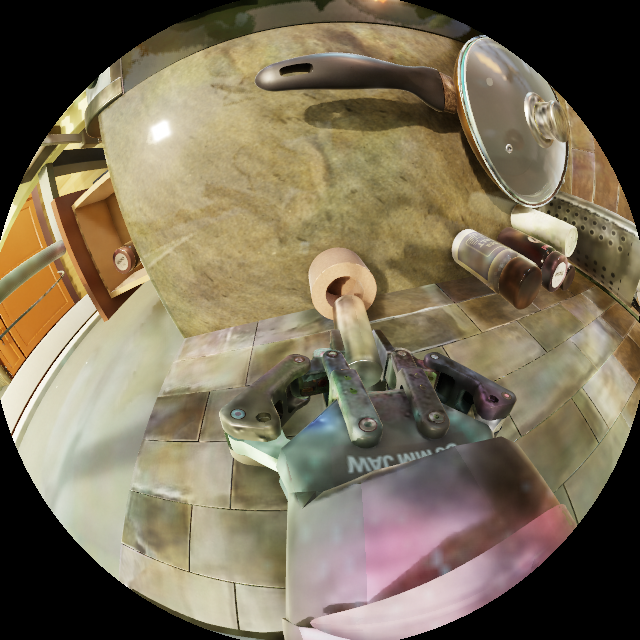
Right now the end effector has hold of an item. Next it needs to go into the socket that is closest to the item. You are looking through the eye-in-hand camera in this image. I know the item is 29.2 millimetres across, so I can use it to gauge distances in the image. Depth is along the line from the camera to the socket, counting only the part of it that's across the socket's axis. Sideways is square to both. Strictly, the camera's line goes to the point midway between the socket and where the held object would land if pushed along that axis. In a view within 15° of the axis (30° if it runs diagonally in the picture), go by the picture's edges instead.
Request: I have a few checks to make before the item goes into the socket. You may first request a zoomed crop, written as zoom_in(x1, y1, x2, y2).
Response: zoom_in(250, 230, 430, 410)
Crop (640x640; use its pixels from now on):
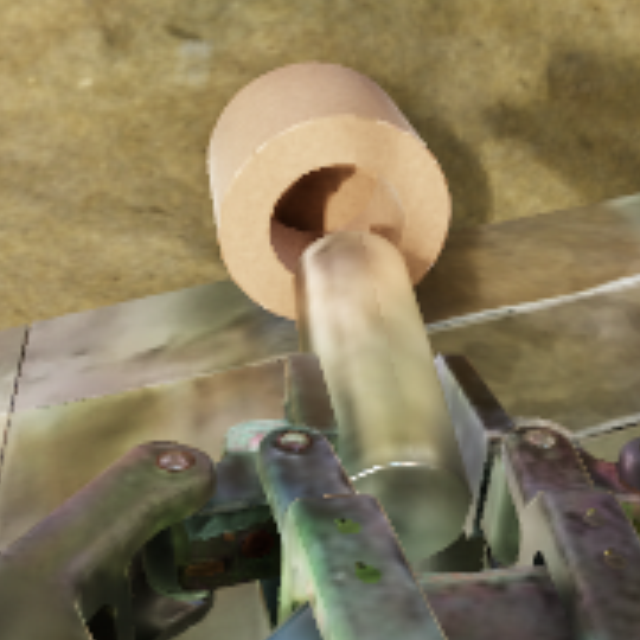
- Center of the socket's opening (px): (337, 227)
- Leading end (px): (349, 278)
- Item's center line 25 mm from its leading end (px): (361, 339)
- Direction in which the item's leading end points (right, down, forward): [-0.01, -0.59, 0.81]
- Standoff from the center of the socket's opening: 1.5 mm
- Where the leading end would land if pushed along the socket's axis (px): (348, 275)
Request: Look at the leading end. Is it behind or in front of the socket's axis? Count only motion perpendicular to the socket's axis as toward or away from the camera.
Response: Behind
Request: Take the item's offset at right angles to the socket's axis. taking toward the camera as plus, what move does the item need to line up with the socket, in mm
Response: +14.4 mm
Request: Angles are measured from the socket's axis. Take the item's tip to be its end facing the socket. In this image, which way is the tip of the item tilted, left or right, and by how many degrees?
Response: Right, 5 degrees
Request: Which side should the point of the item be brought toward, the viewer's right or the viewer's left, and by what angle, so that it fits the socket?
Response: The viewer's left, 5°
